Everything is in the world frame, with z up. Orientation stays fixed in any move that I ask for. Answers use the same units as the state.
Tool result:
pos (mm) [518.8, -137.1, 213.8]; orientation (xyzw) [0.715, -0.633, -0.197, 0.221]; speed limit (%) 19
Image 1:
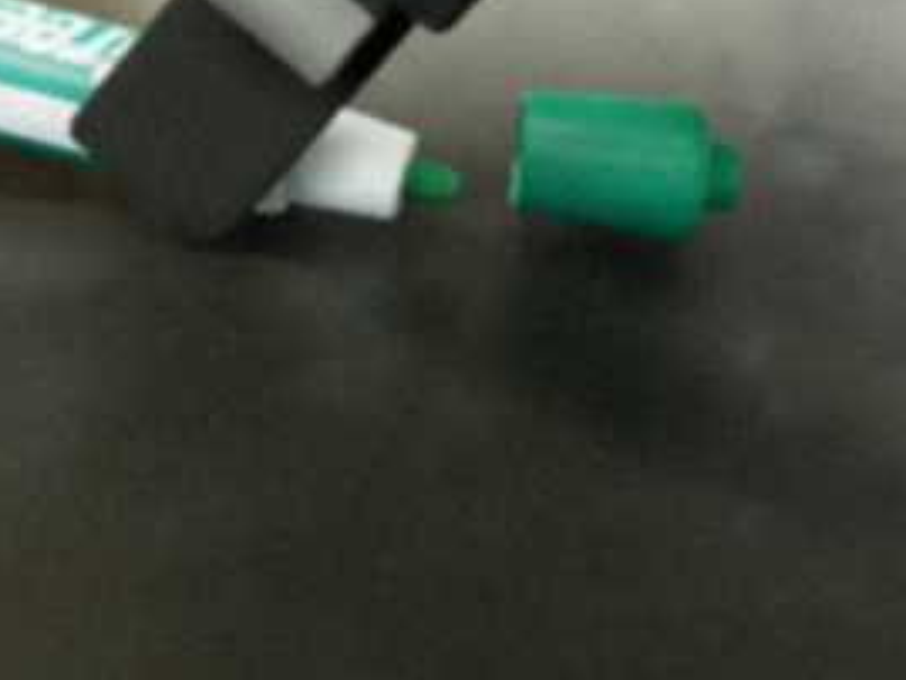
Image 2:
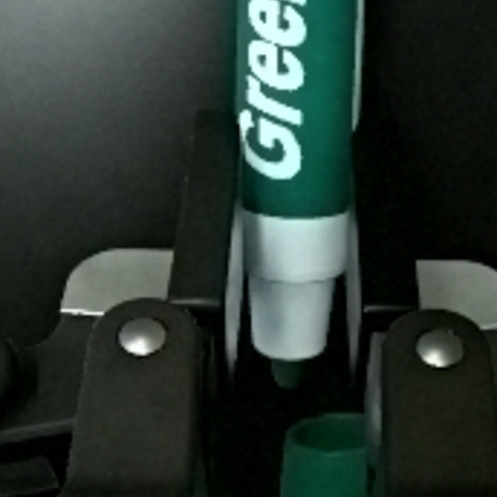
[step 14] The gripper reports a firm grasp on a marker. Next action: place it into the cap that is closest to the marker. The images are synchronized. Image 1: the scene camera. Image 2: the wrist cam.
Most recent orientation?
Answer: [0.715, -0.633, -0.197, 0.221]
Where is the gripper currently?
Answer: [518.8, -137.1, 213.8]
